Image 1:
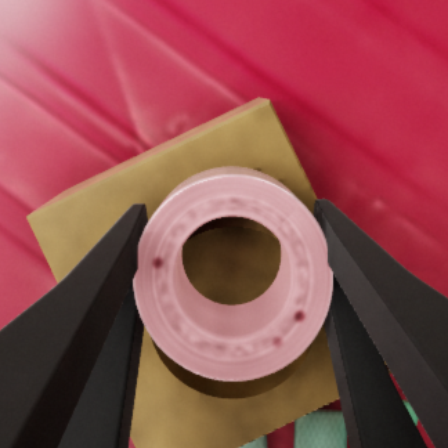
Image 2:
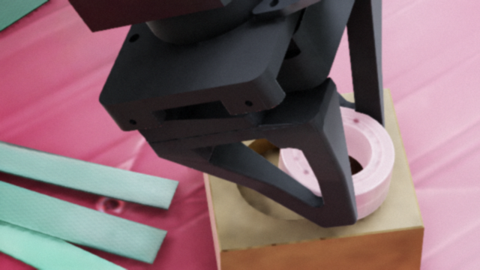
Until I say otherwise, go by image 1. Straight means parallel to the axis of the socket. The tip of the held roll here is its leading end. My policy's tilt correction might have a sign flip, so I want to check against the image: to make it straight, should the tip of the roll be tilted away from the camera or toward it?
The tip should be tilted toward the camera.
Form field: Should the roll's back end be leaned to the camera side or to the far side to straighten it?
The back end should be leaned 4° to the far side.
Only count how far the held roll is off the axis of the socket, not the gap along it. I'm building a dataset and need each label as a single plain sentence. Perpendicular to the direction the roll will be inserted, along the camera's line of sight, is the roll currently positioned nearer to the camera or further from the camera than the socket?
It is positioned nearer to the camera.
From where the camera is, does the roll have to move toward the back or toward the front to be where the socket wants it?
back
